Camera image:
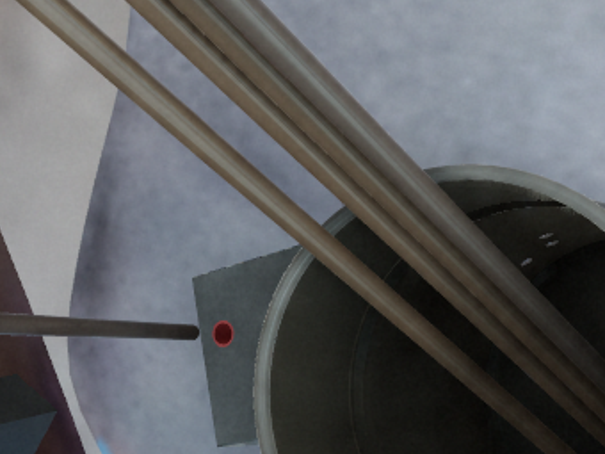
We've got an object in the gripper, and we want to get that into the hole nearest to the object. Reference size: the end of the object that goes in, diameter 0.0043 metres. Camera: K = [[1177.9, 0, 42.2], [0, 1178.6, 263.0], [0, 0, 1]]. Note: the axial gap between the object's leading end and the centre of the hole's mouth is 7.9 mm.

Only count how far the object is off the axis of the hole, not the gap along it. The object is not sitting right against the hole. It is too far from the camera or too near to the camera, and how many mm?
Too far from the camera, by 2.7 mm.

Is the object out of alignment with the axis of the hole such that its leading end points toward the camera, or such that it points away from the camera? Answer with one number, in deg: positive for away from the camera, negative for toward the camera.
0

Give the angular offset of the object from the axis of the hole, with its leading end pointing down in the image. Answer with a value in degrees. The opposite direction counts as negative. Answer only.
0

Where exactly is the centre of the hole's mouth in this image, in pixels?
(223, 333)

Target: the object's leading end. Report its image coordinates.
(194, 332)

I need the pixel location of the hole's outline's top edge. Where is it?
(223, 322)

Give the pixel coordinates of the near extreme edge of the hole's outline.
(231, 334)

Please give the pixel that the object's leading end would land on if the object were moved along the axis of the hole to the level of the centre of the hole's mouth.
(214, 333)
